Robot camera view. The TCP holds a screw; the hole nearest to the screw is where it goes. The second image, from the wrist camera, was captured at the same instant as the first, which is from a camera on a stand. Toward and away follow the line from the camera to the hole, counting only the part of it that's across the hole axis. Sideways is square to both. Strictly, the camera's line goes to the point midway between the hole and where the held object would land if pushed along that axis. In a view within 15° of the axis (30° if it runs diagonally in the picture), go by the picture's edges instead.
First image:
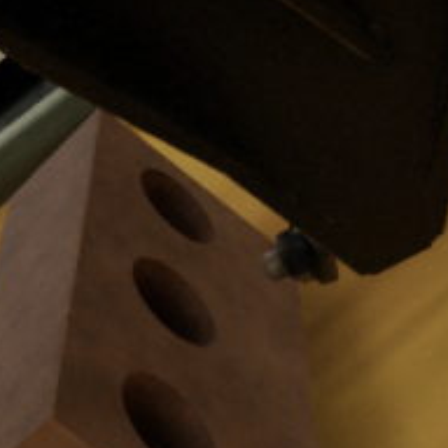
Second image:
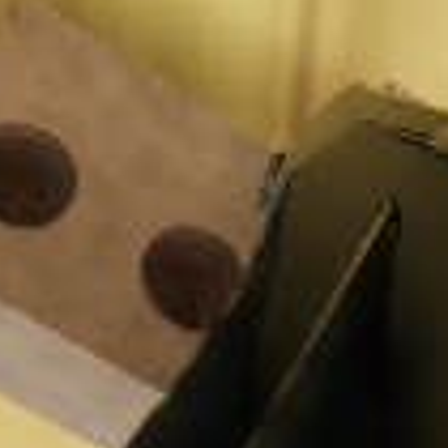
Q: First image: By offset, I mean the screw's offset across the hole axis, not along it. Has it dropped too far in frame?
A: Yes
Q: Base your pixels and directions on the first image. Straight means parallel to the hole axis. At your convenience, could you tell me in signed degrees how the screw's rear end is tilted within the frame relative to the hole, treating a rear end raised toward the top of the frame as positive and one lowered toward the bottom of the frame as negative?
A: -15°
